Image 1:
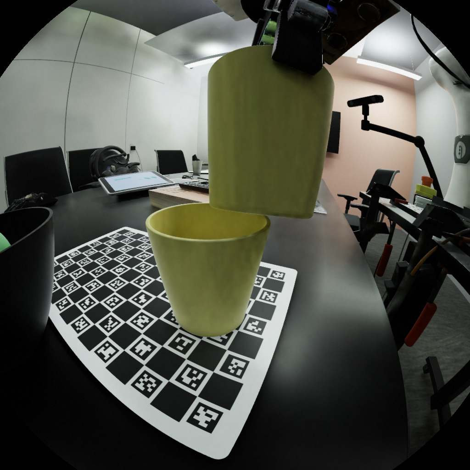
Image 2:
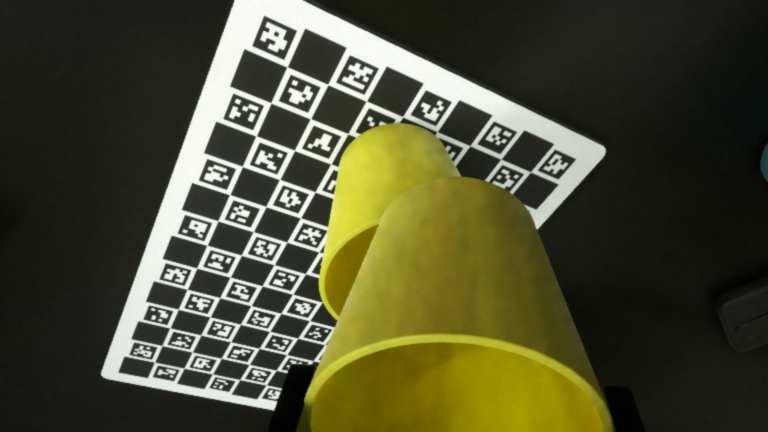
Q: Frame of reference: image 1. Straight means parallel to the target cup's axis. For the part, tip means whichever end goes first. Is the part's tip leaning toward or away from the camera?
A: It's leaning toward the camera.
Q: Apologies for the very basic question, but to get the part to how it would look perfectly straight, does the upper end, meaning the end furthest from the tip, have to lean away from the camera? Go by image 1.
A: No
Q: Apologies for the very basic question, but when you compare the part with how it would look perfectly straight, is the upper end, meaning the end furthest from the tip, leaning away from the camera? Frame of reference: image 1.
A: Yes
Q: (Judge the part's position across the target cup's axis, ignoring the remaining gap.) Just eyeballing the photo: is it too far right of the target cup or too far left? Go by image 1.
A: It's too far right.
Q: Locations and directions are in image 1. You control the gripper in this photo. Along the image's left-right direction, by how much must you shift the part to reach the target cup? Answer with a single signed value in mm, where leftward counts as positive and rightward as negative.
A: +31 mm
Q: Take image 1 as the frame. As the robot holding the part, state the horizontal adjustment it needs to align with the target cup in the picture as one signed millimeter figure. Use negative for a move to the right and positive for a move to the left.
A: +31 mm
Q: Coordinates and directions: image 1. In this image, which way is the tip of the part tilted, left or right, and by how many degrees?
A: Left, 3 degrees
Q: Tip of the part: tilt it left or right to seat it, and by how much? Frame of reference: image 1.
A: Right by 3°
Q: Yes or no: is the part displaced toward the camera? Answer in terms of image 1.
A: Yes
